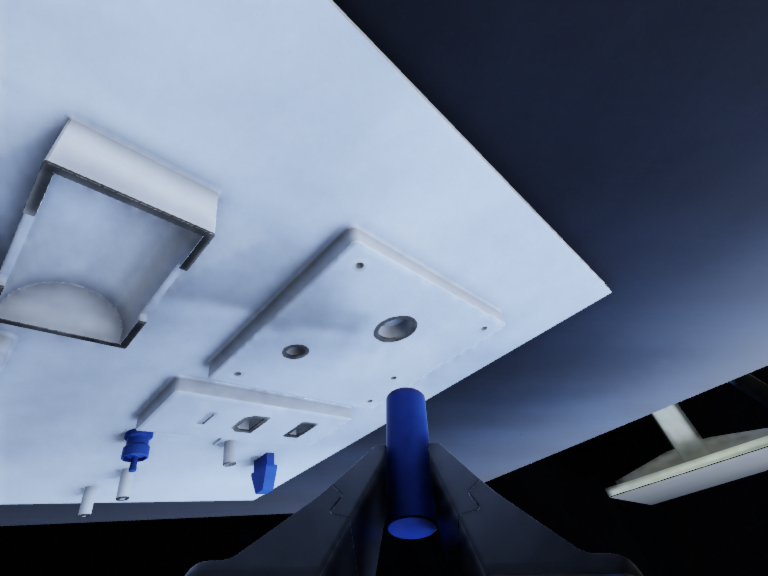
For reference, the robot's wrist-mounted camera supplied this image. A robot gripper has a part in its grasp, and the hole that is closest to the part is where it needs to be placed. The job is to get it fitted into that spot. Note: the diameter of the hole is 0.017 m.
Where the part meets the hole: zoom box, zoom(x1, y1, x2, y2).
zoom(240, 206, 610, 576)
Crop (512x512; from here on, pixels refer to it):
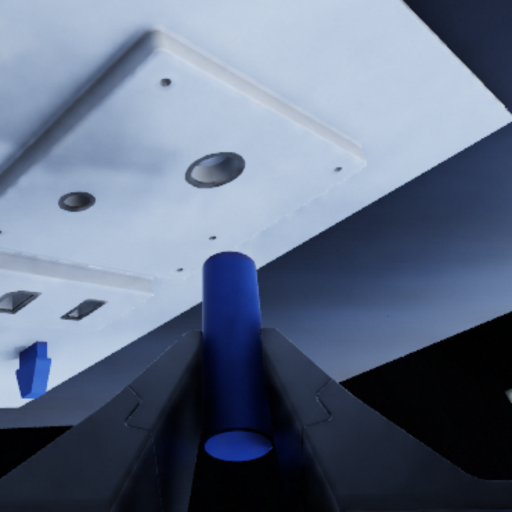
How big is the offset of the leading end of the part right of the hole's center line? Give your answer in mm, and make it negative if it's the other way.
-4
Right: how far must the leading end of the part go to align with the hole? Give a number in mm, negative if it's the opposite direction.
4
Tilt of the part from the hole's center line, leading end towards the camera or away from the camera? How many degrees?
Away, 17°
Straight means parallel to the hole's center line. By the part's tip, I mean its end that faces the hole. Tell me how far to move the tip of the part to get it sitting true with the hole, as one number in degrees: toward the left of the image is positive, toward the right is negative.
9°
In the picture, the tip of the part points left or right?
right
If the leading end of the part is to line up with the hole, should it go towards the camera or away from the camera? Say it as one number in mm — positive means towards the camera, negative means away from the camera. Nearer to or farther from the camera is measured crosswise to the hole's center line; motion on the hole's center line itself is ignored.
-6
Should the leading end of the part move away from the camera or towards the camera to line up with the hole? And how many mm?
Away, 6 mm
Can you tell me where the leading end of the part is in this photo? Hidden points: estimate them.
(229, 267)
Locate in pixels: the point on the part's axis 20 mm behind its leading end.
(232, 328)
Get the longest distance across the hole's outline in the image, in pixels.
49 px
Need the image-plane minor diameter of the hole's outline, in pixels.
26 px
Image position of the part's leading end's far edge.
(232, 284)
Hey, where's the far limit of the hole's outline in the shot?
(218, 182)
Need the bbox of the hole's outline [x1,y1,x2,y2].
[191, 156, 238, 184]
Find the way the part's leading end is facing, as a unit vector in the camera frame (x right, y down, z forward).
[0.00, -0.58, 0.81]
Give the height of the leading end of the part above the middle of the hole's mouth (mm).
38 mm
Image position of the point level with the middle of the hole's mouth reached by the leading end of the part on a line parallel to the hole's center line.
(202, 164)
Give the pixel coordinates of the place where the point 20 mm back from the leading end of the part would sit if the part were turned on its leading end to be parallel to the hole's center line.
(246, 335)
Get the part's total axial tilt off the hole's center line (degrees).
19°
